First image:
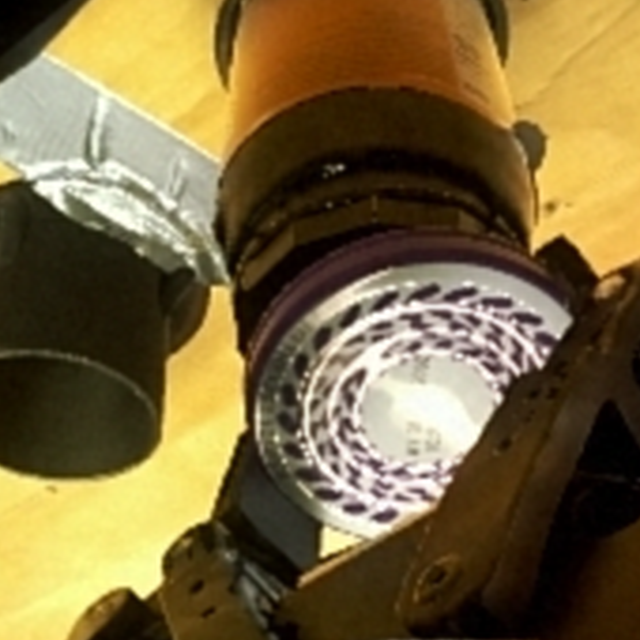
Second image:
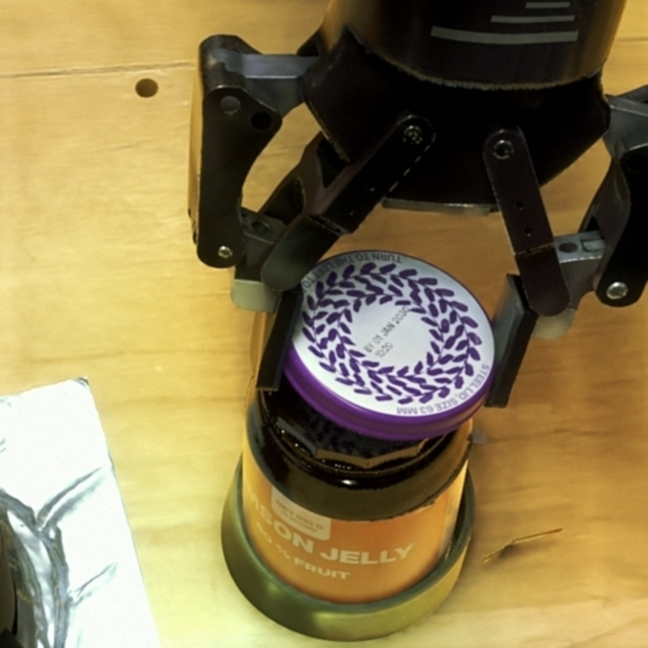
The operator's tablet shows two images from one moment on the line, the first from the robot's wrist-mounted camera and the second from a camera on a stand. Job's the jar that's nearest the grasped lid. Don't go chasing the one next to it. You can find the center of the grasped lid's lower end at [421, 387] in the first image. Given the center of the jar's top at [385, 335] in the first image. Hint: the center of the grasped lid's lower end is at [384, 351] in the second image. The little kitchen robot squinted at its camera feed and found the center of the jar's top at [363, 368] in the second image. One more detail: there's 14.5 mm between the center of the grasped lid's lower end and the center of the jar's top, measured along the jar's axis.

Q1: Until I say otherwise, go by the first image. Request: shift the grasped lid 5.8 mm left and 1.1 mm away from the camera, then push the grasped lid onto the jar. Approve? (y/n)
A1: No. Tilt the grasped lid's tail end 3.9° left and 16.2° away from the camera, pivoting on its leading end. Then make that move, and guide it straight on.
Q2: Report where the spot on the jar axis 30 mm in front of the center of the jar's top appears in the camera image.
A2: [397, 462]
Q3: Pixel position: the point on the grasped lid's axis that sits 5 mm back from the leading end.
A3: [425, 403]
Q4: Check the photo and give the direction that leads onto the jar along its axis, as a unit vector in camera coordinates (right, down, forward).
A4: [-0.10, -0.74, 0.66]
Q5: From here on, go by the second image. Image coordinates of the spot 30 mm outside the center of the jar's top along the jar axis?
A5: [367, 322]
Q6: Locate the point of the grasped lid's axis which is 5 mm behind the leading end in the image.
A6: [388, 340]
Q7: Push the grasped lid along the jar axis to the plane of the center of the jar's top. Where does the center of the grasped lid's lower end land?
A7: [382, 373]
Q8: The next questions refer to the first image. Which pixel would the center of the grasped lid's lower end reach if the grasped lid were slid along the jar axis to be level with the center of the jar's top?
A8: [414, 329]
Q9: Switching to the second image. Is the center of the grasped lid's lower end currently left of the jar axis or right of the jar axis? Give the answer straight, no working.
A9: right
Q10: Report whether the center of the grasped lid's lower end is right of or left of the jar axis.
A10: right
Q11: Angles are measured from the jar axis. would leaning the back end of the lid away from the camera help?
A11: no
